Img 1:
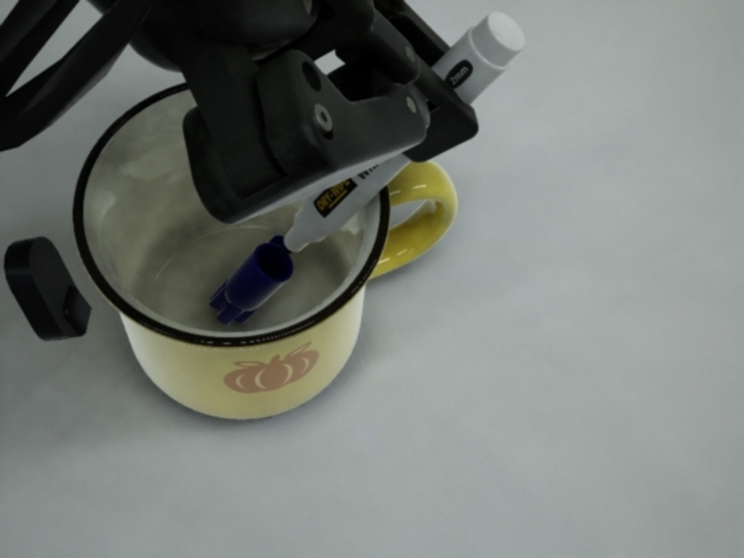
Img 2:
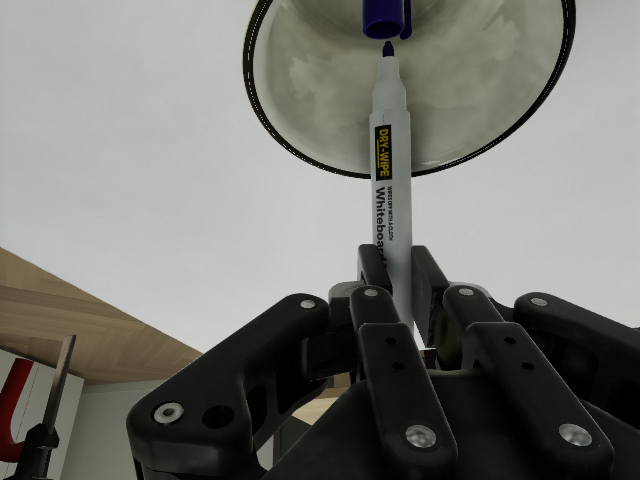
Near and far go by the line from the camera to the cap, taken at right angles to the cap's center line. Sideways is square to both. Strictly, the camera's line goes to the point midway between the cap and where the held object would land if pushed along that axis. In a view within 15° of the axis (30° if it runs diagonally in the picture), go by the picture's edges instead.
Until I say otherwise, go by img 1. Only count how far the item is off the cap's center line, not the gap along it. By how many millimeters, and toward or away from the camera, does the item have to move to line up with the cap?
2.8 mm toward the camera.
